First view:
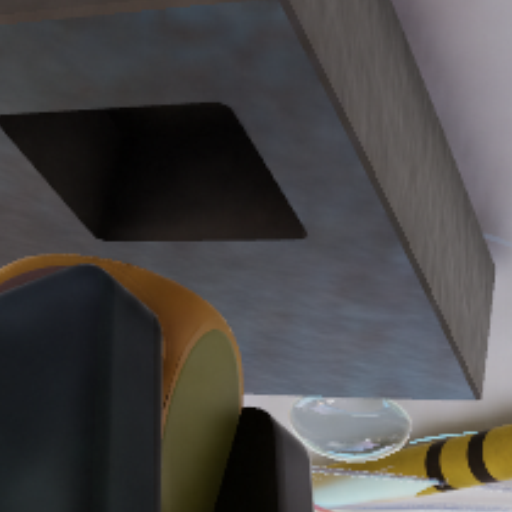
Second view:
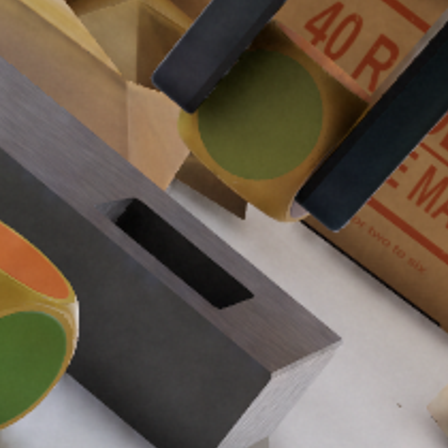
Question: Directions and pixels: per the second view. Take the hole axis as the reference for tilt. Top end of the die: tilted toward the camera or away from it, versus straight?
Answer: Away
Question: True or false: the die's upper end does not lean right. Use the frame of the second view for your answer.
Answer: false
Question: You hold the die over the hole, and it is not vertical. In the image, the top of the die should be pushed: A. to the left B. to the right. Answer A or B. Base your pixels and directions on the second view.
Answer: A
